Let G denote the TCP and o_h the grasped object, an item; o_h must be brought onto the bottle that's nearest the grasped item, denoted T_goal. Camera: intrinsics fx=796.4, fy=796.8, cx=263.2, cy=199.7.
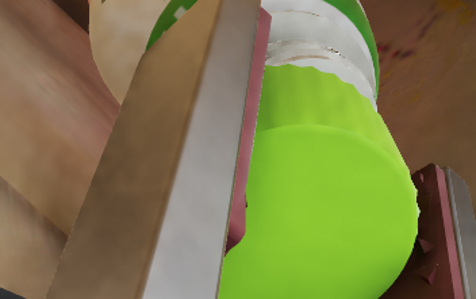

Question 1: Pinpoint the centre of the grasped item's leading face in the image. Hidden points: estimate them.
(278, 172)
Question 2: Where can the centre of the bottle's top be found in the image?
(308, 131)
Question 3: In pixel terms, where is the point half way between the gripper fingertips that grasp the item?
(312, 126)
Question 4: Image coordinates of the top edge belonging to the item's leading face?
(281, 63)
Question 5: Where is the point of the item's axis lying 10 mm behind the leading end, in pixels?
(289, 211)
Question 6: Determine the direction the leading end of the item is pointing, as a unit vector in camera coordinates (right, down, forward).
[-0.12, -0.51, 0.85]
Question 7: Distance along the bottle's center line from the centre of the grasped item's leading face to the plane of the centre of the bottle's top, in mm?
23.3 mm
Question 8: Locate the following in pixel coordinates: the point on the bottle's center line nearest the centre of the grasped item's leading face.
(352, 183)
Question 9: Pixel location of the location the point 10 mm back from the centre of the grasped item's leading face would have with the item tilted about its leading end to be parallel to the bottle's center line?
(296, 201)
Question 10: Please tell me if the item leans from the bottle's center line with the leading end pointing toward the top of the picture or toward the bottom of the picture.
Up
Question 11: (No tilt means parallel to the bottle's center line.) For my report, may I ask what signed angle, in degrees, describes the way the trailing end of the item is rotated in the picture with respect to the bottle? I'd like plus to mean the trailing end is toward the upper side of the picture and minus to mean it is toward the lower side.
-7.1°
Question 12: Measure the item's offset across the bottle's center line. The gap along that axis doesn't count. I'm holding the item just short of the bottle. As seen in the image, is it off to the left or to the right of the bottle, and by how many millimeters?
To the left, 10.8 mm
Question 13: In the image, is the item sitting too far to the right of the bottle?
No
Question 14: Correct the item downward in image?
Yes
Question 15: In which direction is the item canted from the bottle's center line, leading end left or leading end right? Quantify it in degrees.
5.6 degrees right
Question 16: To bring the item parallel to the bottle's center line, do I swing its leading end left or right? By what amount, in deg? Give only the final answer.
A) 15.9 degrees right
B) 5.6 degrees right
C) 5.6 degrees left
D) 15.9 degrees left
C
